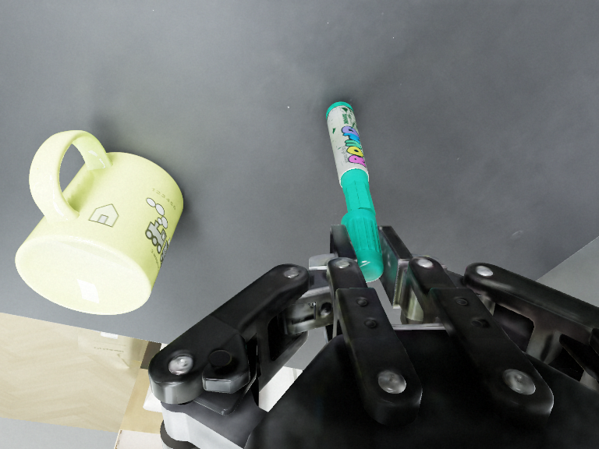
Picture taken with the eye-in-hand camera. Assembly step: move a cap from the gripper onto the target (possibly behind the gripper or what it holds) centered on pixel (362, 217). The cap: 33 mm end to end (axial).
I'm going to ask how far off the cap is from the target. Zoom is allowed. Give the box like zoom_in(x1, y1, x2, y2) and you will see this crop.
zoom_in(310, 180, 410, 280)
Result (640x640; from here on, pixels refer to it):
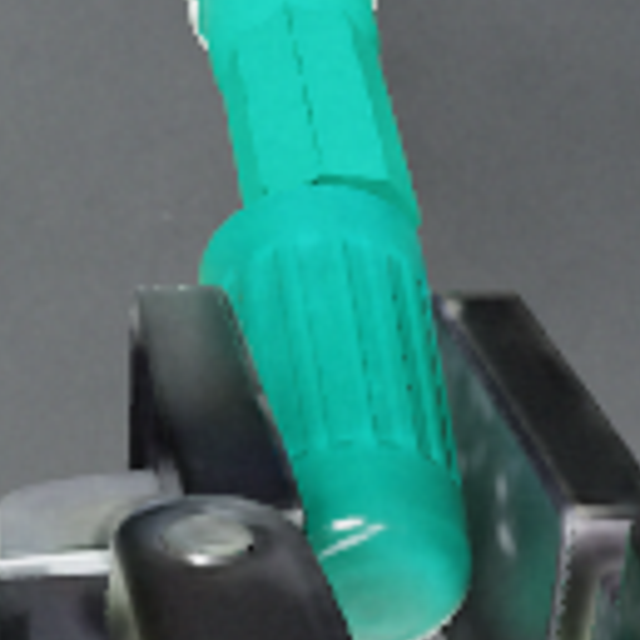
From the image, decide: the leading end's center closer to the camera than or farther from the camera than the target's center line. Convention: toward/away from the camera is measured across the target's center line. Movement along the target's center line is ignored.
Farther
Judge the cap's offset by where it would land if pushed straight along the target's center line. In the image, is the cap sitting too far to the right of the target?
No
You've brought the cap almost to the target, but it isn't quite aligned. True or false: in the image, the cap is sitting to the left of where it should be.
True
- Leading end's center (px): (308, 267)
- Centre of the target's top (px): (336, 237)
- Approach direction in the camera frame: [-0.01, -0.67, 0.74]
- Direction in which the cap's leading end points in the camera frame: [0.01, -0.69, 0.73]
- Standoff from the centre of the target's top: 1 mm
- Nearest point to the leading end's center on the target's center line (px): (338, 247)
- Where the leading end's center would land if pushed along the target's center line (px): (306, 257)
